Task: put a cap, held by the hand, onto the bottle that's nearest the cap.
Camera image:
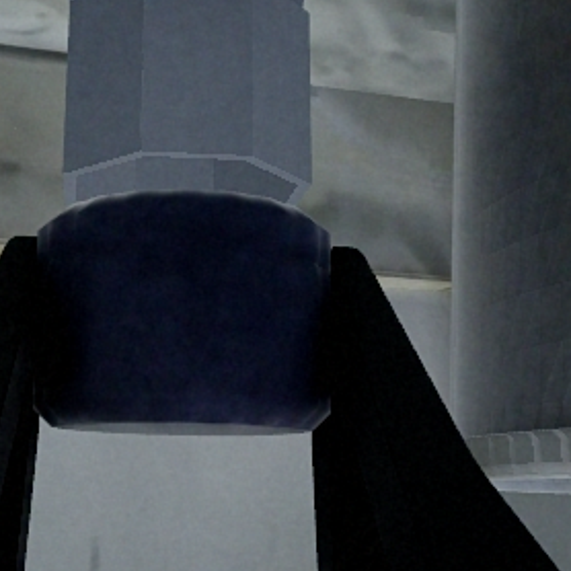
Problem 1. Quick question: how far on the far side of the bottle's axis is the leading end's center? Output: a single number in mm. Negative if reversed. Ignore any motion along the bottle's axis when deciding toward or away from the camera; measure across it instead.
4.3
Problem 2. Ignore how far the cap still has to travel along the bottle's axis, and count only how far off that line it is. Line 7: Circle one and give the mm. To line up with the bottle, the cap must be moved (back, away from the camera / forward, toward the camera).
Forward, toward the camera, 4.3 mm
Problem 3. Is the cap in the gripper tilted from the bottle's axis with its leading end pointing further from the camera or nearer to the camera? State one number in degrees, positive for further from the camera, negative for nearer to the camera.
-1
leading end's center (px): (183, 226)
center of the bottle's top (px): (182, 195)
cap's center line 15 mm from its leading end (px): (181, 351)
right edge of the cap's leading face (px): (324, 227)
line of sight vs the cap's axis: 75°
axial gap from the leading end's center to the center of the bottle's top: 2.5 mm
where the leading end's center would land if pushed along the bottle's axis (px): (183, 206)
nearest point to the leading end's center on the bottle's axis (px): (182, 215)
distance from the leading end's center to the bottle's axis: 4.3 mm
